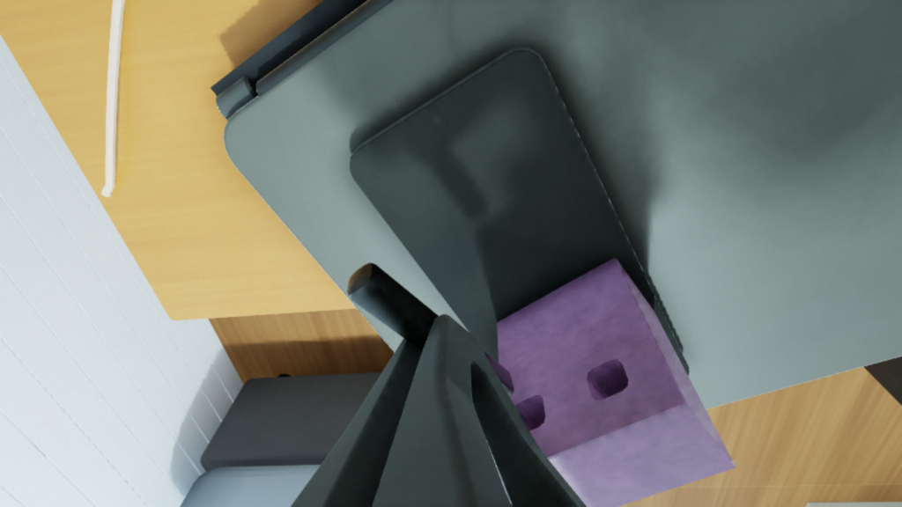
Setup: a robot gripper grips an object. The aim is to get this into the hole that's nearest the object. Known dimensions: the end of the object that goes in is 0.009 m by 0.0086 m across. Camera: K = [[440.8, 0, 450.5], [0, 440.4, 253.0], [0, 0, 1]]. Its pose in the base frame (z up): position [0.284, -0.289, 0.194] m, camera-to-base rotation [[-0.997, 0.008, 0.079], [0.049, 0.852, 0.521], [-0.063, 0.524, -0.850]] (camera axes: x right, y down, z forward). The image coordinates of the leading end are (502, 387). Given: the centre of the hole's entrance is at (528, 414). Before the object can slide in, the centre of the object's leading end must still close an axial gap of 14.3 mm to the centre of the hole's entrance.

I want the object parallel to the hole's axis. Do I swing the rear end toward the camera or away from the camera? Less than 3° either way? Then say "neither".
Away
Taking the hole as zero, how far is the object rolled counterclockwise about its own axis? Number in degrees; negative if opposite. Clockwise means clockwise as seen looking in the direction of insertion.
+4
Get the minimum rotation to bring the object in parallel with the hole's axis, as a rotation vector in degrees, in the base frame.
[9, 6, 1]
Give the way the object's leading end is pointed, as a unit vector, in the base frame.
[-0.56, 0.80, -0.19]
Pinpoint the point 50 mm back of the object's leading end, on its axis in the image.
(390, 302)
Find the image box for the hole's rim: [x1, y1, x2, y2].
[512, 395, 545, 434]
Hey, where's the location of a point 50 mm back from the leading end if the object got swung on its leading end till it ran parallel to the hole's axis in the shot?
(391, 280)
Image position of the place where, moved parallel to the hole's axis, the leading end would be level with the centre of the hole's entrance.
(528, 412)
